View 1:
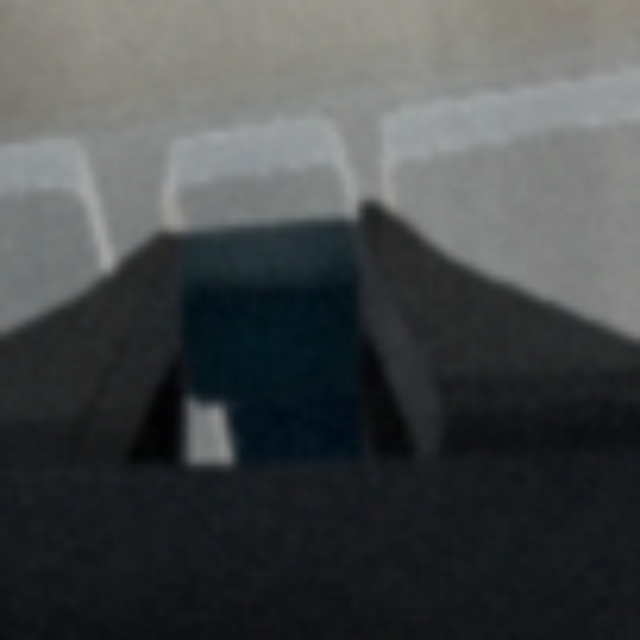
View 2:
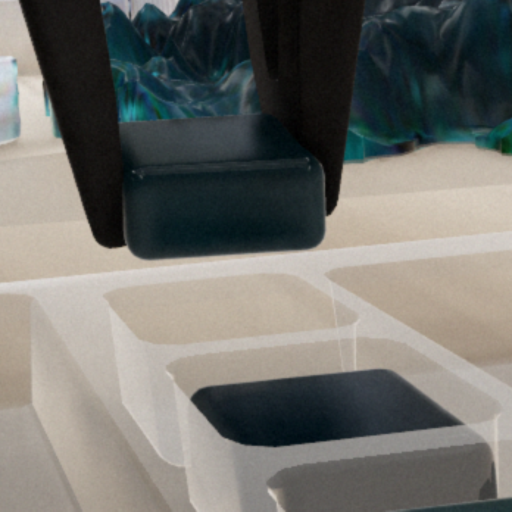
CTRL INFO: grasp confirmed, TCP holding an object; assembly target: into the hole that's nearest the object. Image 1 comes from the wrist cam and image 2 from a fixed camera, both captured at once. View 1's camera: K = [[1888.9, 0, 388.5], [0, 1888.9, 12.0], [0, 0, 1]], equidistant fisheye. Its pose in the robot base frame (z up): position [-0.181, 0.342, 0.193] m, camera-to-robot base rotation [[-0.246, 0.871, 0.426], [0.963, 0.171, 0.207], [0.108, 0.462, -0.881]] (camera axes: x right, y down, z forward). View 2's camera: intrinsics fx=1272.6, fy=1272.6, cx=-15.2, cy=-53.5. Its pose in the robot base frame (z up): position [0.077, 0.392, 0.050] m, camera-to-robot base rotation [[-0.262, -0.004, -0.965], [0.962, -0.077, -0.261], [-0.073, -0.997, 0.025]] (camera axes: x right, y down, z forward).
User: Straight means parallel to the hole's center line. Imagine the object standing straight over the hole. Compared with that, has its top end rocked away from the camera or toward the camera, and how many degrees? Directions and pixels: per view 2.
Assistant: Toward the camera, 8 degrees.
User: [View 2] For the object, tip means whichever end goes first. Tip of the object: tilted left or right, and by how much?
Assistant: Left by 2°
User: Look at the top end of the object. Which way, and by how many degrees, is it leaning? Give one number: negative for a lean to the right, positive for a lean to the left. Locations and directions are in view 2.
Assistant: -2°
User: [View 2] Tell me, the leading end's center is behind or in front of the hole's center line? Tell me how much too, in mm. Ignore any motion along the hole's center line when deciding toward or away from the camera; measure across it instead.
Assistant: Behind, 2.2 mm
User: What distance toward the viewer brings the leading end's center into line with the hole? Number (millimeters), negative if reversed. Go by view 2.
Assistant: 2.2
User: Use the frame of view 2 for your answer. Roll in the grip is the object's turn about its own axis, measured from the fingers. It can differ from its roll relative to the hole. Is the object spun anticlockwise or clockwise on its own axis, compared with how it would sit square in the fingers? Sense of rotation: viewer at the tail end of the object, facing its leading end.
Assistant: Anticlockwise
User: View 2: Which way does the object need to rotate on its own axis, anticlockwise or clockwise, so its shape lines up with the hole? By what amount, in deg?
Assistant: Anticlockwise, 6 deg
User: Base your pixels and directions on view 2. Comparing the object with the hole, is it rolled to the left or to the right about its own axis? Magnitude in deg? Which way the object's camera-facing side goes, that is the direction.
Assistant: Left, 6 deg
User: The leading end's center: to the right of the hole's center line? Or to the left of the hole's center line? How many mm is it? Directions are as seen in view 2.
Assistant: Left, 0.8 mm
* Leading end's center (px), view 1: (268, 281)
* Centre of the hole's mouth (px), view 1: (269, 257)
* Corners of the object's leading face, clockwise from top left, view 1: (170, 223), (356, 206), (360, 335), (186, 351)
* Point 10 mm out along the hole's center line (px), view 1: (274, 308)
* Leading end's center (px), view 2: (210, 227)
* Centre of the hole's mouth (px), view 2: (224, 305)
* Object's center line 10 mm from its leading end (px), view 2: (207, 137)
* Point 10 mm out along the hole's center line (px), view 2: (216, 211)
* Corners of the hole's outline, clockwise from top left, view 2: (99, 290), (286, 271), (369, 323), (148, 347)
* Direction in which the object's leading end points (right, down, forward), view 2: [0.06, 0.99, 0.13]
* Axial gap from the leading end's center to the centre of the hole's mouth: 7.9 mm
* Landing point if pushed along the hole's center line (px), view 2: (216, 300)
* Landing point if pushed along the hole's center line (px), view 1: (265, 241)
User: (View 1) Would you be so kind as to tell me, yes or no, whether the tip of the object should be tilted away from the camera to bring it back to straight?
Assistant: Yes
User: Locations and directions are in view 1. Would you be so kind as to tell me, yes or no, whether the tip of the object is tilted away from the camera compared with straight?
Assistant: No
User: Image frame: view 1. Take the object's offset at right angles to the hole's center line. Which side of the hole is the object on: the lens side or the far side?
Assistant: the lens side
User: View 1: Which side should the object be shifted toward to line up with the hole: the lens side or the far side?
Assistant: the far side
